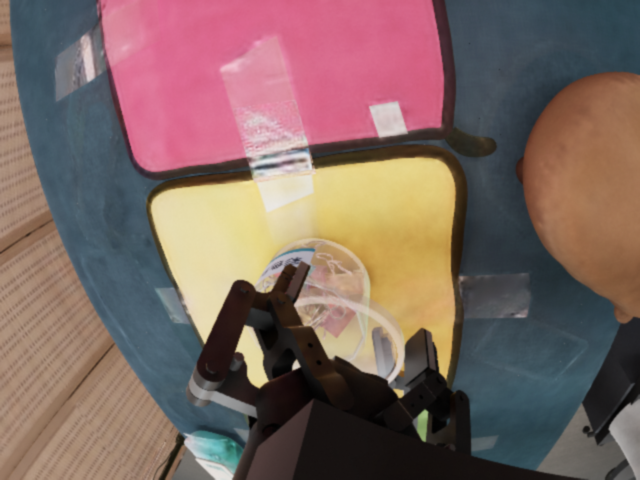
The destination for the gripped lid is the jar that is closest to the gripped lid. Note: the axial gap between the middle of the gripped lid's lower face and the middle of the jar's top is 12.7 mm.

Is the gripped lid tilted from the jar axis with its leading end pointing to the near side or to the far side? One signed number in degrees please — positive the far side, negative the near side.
0
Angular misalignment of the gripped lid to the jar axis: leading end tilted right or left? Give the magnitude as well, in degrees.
0 deg
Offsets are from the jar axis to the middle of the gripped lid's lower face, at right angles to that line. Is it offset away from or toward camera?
Toward
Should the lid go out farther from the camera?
Yes
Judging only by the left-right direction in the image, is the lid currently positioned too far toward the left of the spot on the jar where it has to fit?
No
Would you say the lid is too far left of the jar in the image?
No
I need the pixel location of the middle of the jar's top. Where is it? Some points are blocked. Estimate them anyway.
[302, 331]
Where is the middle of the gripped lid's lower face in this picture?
[332, 345]
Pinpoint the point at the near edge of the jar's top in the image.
[313, 283]
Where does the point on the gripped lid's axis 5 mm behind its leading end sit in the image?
[331, 350]
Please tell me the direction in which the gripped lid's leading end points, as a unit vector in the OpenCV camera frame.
[0.18, -0.44, 0.88]
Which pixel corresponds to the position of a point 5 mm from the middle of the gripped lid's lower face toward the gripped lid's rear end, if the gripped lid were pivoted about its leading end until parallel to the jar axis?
[331, 350]
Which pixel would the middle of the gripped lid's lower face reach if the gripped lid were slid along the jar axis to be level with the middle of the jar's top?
[334, 333]
